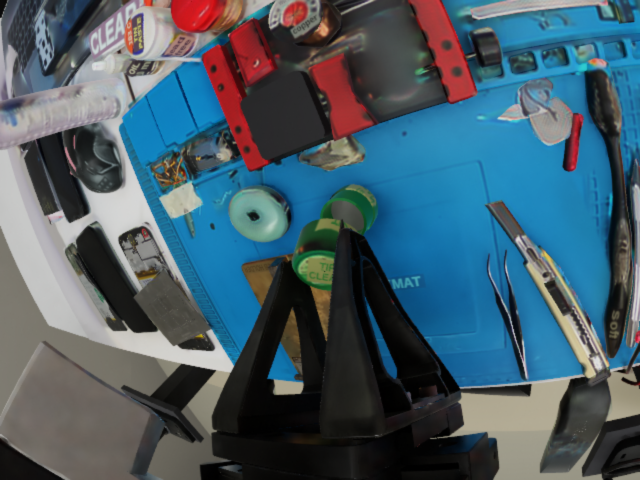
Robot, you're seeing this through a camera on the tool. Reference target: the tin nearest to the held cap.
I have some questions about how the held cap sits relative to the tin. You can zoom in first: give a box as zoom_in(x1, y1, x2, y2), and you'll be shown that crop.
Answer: zoom_in(240, 170, 390, 320)
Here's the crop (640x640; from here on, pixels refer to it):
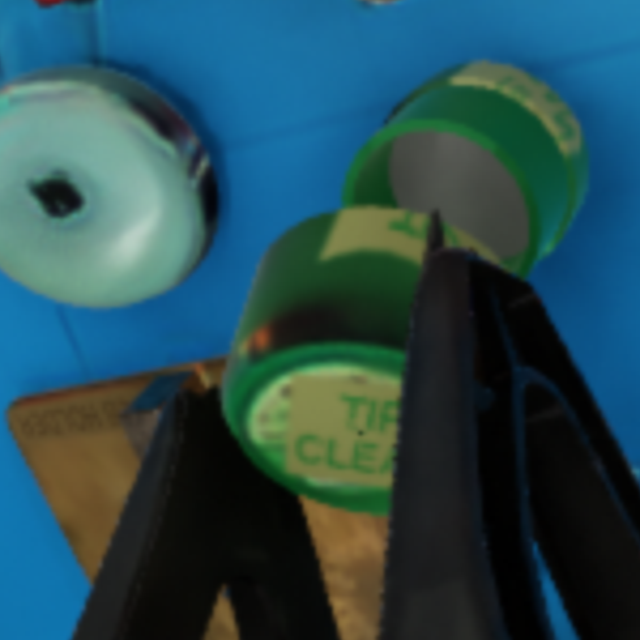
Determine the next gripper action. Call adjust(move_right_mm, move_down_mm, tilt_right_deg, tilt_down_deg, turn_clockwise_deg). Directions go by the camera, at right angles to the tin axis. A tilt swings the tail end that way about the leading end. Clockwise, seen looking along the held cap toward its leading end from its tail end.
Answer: adjust(-3.6, 0.7, -11, -16, 0)
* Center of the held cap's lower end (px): [388, 313]
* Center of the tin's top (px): [438, 218]
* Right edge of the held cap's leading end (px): [527, 320]
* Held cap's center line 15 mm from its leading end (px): [364, 418]
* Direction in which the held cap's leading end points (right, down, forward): [0.18, -0.69, 0.70]
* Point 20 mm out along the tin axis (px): [380, 287]
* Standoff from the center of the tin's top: 26.6 mm
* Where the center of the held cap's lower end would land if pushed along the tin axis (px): [466, 218]
